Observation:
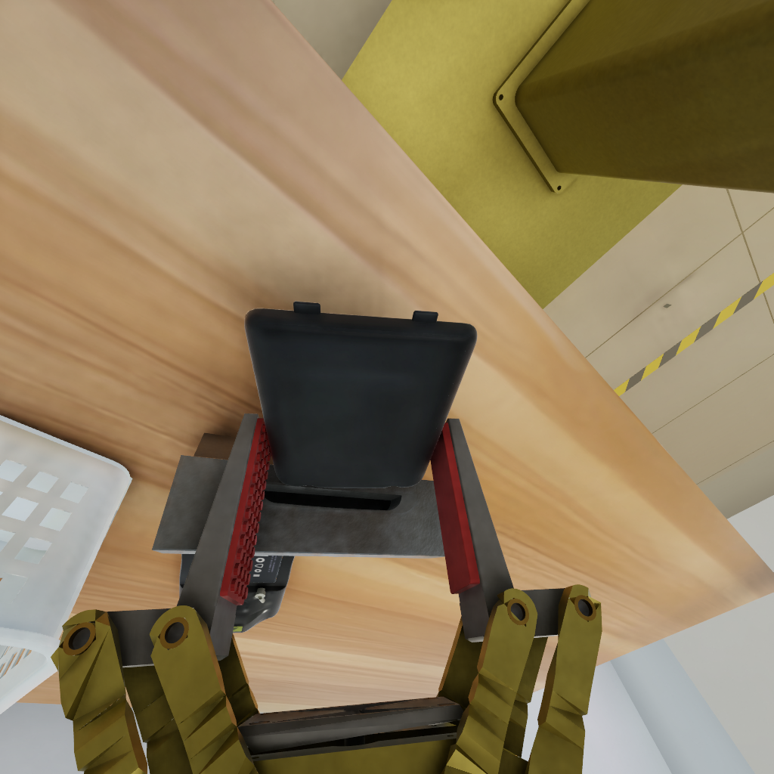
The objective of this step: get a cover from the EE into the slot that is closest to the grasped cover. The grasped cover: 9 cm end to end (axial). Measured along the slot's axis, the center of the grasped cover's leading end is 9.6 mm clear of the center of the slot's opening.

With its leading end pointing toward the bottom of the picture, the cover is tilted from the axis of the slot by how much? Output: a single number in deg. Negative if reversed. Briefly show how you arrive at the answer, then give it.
Leading end at [351, 483]
50 mm back along its center line: [358, 411]
If it were straight, that would be at [393, 449]
The difference has a component of 36.5 px toward the top of the picture
At about 2.76 px/mm, that's 36.5 / 2.76 = 13.2 mm
Its tail end leans asin(13.2 / 50) = 15° that way, so its leading end points toward the bottom of the picture
Final answer: 15

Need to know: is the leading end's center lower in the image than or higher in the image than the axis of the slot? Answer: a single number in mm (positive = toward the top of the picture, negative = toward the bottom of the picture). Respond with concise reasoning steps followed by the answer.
Leading end at [351, 483], slot at [335, 498]
Gap along the axis ≈ 9.6 mm
Pushed straight in, it lands at [345, 487]
Its miss has a component of 11.8 px toward the top of the picture
Scale that way ≈ 2.2 px/mm
Offset = 11.8 / 2.2 = 5.4 mm
Final answer: 5.4

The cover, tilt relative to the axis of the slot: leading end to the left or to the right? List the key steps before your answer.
Leading end at [351, 483]
50 mm back along its center line: [358, 411]
If it were straight, that would be at [393, 449]
The difference has a component of 32.9 px to the left
At about 2.81 px/mm, that's 32.9 / 2.81 = 11.7 mm
Its tail end leans asin(11.7 / 50) = 14° that way, so its leading end points to the right
Final answer: right
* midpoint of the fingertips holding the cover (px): [354, 423]
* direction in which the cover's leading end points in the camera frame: [-0.12, 0.70, 0.71]
